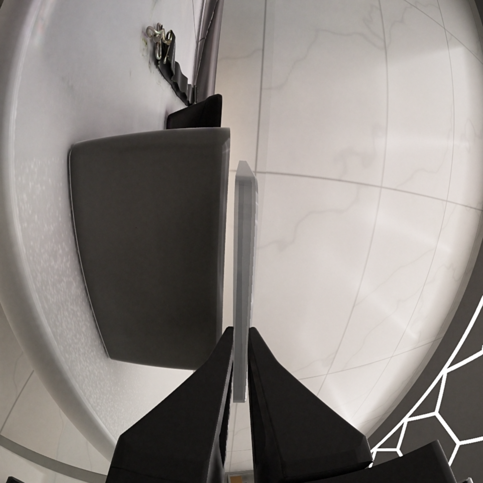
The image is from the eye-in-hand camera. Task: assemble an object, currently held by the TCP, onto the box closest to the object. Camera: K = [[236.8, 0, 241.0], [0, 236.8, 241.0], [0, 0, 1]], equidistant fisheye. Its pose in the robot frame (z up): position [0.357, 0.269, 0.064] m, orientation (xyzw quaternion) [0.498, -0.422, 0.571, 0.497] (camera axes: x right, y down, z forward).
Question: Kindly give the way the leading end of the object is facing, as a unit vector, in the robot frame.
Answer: [0.03, -0.14, -0.99]
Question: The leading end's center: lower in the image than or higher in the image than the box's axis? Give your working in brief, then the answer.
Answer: Leading end at [236, 251], box at [216, 224]
Gap along the axis ≈ 17.5 mm
Pushed straight on, it lands at [215, 251]
Its miss has a component of 26.8 px toward the bottom of the picture
Scale that way ≈ 1.2 px/mm
Offset = 26.8 / 1.2 = 22.3 mm
So: lower
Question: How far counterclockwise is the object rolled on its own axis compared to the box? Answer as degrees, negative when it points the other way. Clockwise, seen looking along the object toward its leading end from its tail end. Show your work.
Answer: Across its leading end, its midline runs from [235, 317] to [238, 164]
Matched to the box, that would run from [235, 319] to [238, 164]
So it's rolled about 1° counterclockwise
So: 1
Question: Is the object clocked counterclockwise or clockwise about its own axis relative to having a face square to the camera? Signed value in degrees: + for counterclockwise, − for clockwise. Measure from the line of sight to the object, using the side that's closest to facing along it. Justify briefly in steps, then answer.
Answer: Across its leading end, its midline runs from [235, 317] to [238, 164]
Square to the camera, that would run from [235, 333] to [238, 169]
So it's rolled about 24° counterclockwise
So: 24
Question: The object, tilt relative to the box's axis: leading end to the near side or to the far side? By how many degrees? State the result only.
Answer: far side, 8°
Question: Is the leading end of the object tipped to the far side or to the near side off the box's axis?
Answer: far side
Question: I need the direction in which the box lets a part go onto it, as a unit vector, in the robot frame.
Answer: [0.00, 0.00, -1.00]
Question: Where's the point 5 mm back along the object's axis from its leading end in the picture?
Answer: [242, 251]
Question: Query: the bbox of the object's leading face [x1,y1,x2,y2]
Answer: [232, 160, 239, 410]
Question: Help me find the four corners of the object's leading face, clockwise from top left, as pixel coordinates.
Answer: [239, 160], [237, 269], [232, 410], [234, 179]
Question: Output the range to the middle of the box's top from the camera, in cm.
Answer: 20.0 cm
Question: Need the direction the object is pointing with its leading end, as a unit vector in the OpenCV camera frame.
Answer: [-1.00, -0.02, -0.01]
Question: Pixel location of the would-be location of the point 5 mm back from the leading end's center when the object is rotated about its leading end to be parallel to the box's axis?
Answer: [242, 251]
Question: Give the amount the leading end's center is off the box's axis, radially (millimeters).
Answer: 22.5 mm
